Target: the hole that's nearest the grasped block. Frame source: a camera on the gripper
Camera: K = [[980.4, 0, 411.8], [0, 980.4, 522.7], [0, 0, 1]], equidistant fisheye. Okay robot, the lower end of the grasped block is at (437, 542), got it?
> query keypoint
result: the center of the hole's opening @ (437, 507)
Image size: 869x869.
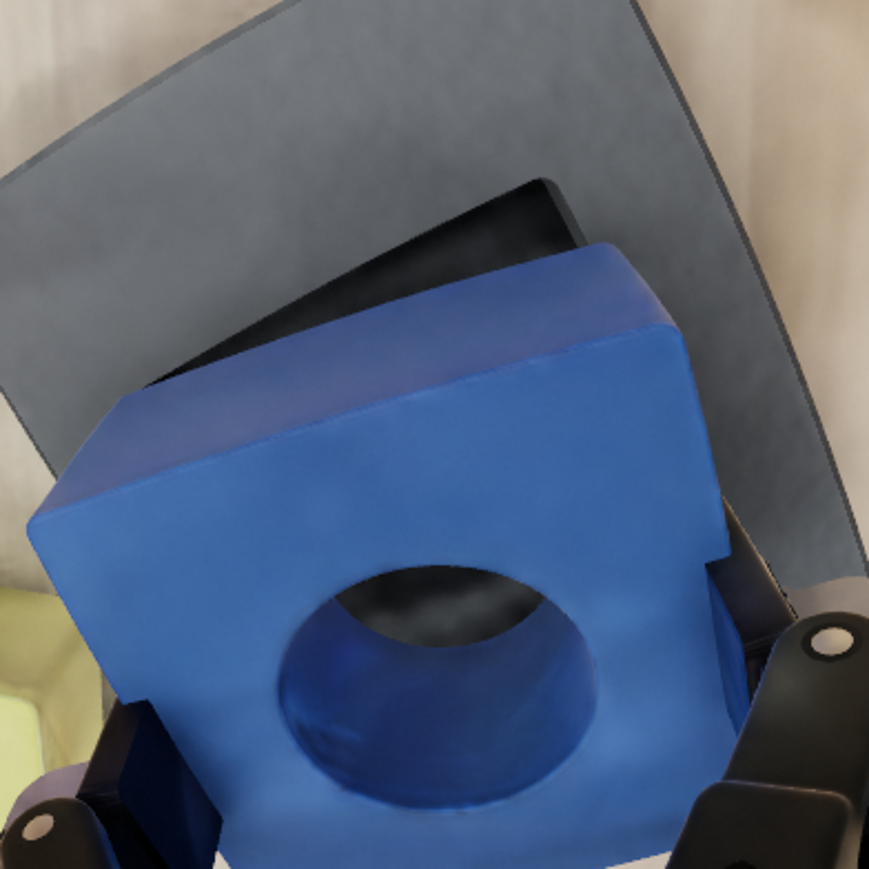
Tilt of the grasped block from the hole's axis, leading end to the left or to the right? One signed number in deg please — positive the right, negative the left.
0
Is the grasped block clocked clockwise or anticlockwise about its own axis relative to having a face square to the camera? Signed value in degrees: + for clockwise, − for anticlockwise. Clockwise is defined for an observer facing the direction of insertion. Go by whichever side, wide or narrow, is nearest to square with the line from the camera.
-18
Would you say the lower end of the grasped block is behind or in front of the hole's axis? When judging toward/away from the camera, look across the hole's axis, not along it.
behind
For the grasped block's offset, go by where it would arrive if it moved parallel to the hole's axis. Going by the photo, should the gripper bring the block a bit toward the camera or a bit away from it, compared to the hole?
A bit toward the camera, 2 mm.
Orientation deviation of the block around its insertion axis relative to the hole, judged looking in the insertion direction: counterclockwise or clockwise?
clockwise
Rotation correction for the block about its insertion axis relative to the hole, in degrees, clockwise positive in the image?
-9
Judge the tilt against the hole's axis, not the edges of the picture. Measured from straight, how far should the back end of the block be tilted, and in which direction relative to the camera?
7°, toward the camera
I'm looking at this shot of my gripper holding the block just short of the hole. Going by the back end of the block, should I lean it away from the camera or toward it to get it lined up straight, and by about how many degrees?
Toward the camera, 7°
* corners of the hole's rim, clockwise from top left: (104, 409), (552, 168), (747, 601), (345, 778)
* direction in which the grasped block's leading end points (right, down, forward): [0.02, -0.49, 0.87]
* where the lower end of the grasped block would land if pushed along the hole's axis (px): (437, 518)
